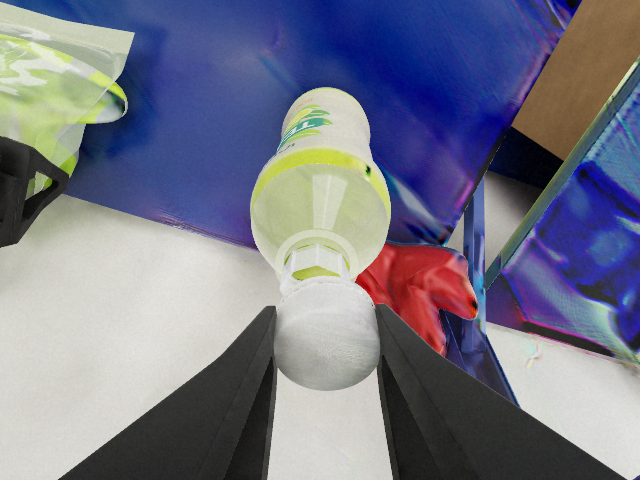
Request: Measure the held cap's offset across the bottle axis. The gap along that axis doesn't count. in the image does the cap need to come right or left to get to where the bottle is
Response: left

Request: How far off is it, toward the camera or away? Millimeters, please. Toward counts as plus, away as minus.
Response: +2.0 mm

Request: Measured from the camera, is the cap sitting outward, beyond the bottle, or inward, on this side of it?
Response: Inward

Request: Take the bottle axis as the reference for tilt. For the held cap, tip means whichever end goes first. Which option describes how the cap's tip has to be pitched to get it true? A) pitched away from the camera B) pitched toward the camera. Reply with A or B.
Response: B

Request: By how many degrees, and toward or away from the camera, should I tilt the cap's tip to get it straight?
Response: 3.7 degrees, toward the camera.

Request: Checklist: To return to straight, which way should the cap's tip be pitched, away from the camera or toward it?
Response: The tip should be pitched 3.7° toward the camera.
